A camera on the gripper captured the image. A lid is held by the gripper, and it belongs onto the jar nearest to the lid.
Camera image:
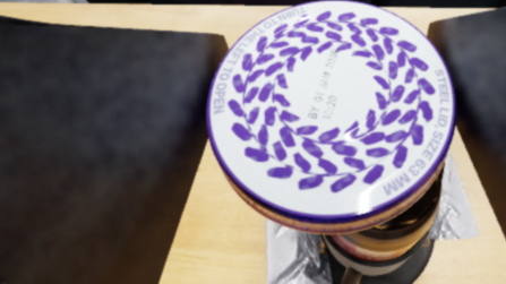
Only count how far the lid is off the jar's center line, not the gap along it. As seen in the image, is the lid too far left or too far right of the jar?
Too far left
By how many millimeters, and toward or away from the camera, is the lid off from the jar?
14.4 mm toward the camera.
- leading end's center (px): (332, 101)
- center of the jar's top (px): (382, 156)
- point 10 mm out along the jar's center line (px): (384, 149)
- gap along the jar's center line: 79.5 mm
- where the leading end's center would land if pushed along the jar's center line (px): (338, 181)
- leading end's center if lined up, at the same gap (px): (404, 67)
